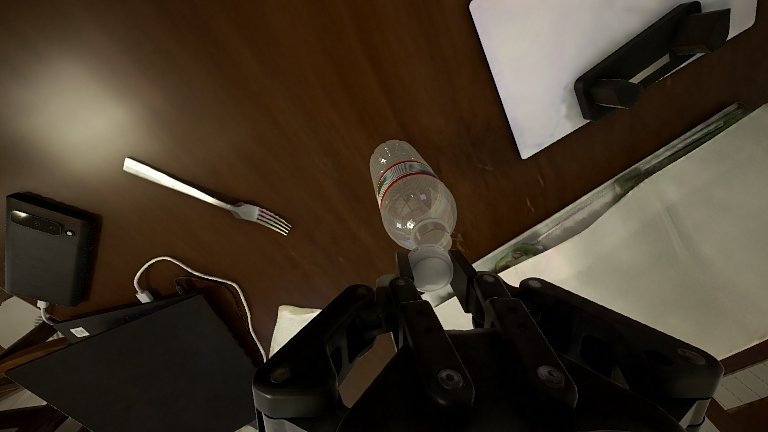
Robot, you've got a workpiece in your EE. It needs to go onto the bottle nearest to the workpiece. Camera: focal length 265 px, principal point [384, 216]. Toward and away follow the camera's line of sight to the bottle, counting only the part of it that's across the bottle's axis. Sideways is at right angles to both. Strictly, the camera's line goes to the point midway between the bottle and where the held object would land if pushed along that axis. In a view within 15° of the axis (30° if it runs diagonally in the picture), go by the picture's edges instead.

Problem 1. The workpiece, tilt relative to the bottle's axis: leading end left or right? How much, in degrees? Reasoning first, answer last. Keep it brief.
Leading end at [427, 263]
10 mm back along its center line: [430, 272]
If it were straight, that would be at [431, 274]
The difference has a component of 0.5 px left
At about 1.68 px/mm, that's 0.5 / 1.68 = 0.3 mm
Its rear end leans asin(0.3 / 10) = 2° that way, so its leading end points right
Final answer: 2 deg right

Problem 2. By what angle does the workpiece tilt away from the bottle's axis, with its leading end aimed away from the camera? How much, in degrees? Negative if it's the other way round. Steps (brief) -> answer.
If it were straight, the workpiece would be seen about 42° from end-on
It's seen about 33° from end-on
Its rear end leans 42 - 33 = 9° towards the camera, so its leading end points away from the camera
Final answer: 9

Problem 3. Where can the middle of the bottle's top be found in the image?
[434, 245]

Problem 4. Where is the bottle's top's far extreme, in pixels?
[440, 257]

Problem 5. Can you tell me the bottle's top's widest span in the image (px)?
36

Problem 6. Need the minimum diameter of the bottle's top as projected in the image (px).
28

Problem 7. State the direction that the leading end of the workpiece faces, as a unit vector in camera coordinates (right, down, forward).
[-0.03, -0.36, 0.93]

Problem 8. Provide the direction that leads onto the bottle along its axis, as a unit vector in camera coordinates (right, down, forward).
[-0.12, -0.47, 0.87]

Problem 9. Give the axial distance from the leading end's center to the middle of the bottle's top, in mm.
18.8

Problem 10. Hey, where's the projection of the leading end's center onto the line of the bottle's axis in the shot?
[443, 262]

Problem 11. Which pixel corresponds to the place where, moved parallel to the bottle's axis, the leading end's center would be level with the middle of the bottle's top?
[420, 246]
